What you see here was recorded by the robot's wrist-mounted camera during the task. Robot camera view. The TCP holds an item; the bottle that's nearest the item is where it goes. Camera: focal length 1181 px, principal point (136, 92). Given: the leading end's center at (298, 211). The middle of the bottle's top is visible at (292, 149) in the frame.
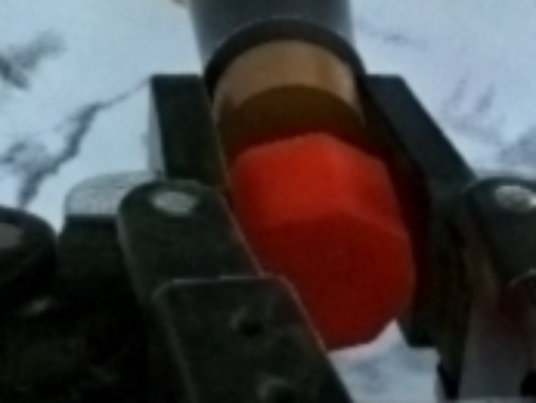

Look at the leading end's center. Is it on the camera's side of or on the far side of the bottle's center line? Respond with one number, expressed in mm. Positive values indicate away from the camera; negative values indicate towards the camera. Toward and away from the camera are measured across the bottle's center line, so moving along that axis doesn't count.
2
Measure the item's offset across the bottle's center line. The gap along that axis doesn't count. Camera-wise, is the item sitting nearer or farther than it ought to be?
farther
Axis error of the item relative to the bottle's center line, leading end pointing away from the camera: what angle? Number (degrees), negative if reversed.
-3.3
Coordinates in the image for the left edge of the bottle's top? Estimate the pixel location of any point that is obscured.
(216, 159)
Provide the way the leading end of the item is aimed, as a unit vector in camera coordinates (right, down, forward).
[-0.07, -0.54, 0.84]
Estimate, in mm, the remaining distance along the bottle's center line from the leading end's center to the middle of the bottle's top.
11 mm
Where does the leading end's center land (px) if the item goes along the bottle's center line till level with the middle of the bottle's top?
(292, 163)
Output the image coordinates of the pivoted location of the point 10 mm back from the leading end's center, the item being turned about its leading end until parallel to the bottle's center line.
(305, 261)
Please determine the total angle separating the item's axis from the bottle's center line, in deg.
6.4 deg
